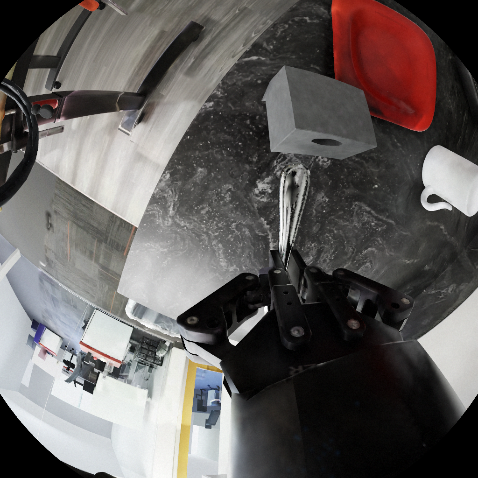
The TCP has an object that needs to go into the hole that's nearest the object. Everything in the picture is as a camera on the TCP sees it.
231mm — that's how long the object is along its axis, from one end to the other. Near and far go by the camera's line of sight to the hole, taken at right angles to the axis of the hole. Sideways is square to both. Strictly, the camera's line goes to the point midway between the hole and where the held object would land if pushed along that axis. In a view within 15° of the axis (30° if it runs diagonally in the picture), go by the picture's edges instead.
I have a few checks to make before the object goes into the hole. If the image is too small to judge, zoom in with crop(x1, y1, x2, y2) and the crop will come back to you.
crop(210, 90, 400, 280)
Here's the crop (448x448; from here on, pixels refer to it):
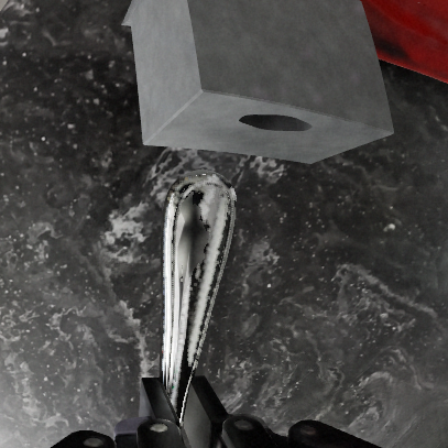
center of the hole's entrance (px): (276, 123)
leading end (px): (204, 170)
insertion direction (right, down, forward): [-0.05, -0.99, -0.11]
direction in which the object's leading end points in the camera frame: [-0.03, -0.78, -0.63]
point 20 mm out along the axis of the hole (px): (285, 191)

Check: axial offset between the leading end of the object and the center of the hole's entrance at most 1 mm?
no
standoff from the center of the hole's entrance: 1.42 cm
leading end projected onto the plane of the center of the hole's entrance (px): (199, 121)

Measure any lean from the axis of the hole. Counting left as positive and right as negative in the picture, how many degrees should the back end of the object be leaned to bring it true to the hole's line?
-13°

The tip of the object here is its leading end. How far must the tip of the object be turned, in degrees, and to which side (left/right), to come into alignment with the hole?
13 degrees, left

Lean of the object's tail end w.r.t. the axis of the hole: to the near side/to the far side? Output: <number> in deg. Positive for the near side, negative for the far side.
-30

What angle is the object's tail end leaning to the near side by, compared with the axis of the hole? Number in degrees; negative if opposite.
-30

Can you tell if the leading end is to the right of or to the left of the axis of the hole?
left

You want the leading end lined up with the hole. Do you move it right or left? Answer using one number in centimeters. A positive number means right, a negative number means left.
2.14
